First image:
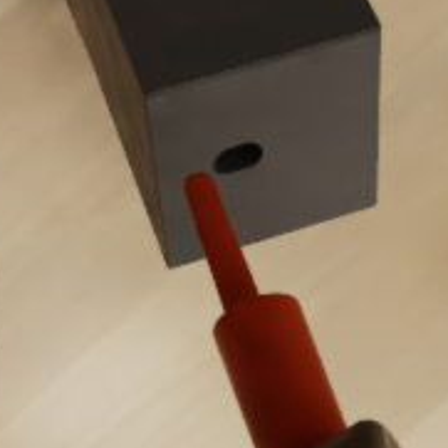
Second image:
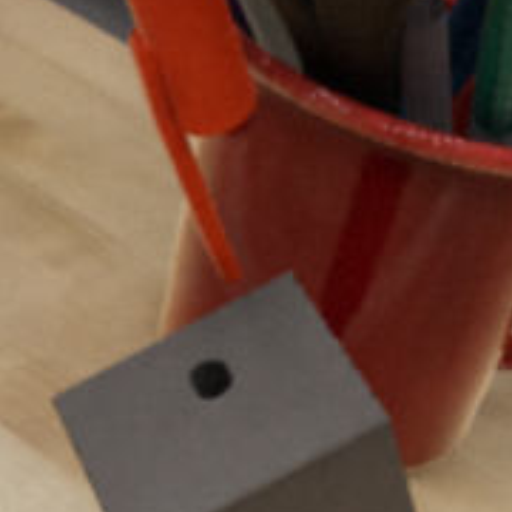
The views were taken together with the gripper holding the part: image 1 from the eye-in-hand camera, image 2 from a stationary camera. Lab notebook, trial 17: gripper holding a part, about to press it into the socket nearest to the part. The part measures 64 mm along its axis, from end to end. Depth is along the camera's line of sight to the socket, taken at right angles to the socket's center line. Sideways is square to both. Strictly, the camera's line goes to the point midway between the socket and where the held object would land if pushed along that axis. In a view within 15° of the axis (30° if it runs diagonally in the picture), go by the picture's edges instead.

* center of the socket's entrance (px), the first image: (238, 158)
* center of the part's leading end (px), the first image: (195, 176)
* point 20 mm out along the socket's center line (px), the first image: (295, 293)
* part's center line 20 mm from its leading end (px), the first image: (249, 323)
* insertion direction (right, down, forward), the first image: [-0.31, -0.70, 0.64]
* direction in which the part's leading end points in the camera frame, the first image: [-0.29, -0.71, 0.65]
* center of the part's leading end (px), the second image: (233, 278)
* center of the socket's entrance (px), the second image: (211, 378)
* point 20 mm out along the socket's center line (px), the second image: (158, 267)
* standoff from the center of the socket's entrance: 6.6 mm
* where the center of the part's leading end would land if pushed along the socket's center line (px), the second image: (247, 313)
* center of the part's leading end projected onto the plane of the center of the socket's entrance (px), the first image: (178, 133)

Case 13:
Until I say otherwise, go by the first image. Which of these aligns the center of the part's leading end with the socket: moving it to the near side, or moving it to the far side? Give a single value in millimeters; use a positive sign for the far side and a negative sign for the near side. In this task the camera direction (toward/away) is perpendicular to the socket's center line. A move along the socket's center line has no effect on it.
9.3

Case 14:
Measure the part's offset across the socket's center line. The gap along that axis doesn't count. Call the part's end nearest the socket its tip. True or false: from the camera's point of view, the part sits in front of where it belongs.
True

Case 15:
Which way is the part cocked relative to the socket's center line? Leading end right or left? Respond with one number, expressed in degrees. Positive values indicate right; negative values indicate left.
1

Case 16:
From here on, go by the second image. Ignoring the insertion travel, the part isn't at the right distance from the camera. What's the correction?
Bring it closer to the camera.

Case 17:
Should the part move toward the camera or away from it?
toward
